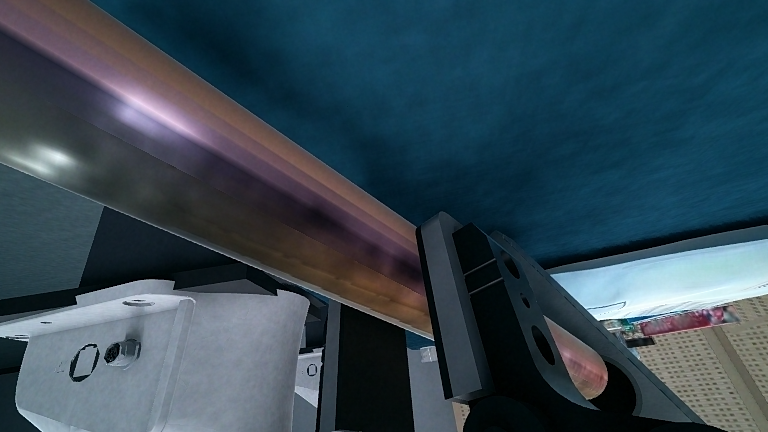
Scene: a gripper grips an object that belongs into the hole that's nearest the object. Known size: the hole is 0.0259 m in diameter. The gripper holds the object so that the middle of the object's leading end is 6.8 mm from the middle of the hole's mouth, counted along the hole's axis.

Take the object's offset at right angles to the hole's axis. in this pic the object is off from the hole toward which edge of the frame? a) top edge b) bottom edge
a
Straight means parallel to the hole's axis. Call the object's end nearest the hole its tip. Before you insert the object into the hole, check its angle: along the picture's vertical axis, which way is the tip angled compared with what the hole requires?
Down
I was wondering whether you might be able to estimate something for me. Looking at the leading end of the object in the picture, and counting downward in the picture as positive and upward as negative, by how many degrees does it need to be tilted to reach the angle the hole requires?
-14°
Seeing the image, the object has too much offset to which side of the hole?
The left
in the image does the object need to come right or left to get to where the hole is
right
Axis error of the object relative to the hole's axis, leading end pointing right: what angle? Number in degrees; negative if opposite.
5
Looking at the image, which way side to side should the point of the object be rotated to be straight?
Left
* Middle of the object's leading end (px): x=578, y=371
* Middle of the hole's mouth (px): x=600, y=389
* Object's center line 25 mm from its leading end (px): x=557, y=359
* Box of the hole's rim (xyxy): [568, 358, 635, 422]
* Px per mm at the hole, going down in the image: 2.5
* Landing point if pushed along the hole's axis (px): x=582, y=370
